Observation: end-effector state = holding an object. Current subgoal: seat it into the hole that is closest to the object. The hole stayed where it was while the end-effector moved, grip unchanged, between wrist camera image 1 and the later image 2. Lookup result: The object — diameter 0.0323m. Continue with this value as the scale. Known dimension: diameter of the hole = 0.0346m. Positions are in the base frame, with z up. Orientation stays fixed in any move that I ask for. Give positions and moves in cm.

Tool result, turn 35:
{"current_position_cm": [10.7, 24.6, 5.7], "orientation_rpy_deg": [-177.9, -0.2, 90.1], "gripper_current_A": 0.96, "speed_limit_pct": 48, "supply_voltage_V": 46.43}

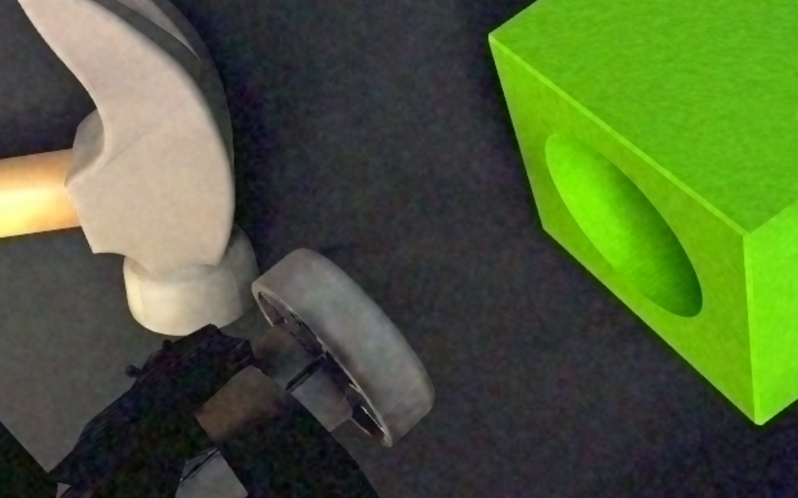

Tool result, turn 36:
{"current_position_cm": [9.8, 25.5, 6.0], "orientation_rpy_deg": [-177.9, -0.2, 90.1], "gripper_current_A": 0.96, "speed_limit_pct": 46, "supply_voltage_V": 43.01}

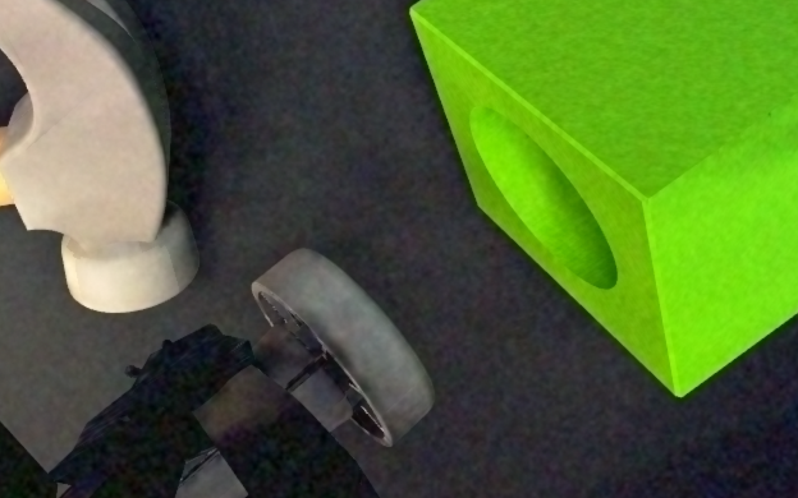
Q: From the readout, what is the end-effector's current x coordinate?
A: 9.8

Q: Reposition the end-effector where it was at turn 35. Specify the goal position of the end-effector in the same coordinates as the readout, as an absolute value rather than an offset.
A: [10.7, 24.6, 5.7]

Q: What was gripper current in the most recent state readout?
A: 0.96 A

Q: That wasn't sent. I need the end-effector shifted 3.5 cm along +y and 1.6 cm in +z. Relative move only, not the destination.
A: [0.0, 3.5, 1.6]
